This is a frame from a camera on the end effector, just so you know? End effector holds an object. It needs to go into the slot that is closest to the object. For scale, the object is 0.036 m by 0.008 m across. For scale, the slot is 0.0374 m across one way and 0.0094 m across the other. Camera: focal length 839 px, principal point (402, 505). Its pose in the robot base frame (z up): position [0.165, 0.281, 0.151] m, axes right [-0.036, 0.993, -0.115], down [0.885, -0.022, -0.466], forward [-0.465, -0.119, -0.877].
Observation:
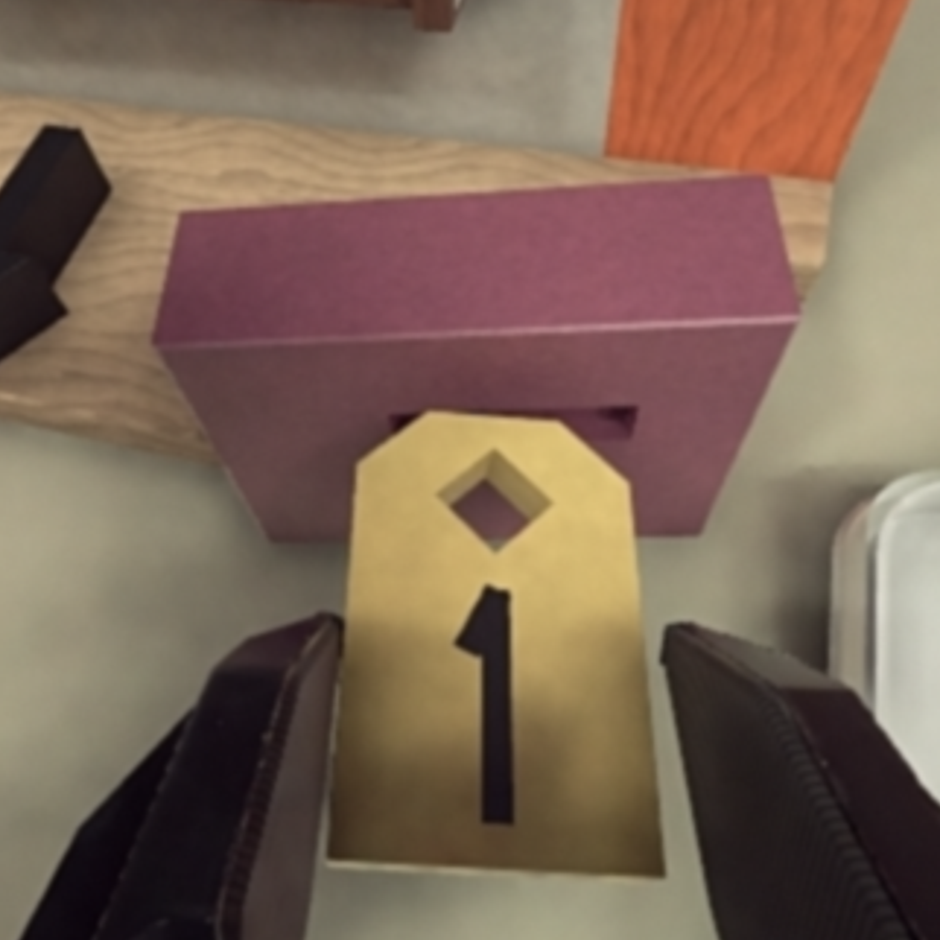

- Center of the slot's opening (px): (511, 427)
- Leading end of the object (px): (489, 430)
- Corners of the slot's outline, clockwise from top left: (387, 414), (639, 405), (631, 439), (395, 446)
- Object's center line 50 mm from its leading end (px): (491, 805)
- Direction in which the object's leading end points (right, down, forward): [0.04, -0.88, 0.47]
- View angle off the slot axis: 57.0°
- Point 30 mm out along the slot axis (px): (516, 609)
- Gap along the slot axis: 7 mm
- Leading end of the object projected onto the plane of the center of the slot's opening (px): (488, 387)
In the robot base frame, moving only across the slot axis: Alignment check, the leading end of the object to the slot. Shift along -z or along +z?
-z
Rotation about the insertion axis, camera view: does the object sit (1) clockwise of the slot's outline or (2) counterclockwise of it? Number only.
1
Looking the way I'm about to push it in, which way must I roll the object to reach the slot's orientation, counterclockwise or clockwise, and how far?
Counterclockwise, 10.7°.
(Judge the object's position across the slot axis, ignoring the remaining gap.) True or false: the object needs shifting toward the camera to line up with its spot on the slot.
False
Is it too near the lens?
Yes
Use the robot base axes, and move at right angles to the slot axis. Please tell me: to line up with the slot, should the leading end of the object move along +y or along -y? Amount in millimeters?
+y, 3 mm
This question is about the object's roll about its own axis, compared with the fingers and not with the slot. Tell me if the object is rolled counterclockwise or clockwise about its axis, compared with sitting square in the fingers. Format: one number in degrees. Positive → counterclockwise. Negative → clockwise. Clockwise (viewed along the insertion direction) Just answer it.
-5.3
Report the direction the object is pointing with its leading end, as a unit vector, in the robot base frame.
[-1.00, 0.01, 0.00]
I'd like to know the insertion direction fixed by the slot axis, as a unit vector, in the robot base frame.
[-1.00, 0.00, 0.00]
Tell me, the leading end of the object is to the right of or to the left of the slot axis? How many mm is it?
Left, 3 mm
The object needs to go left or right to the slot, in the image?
Right
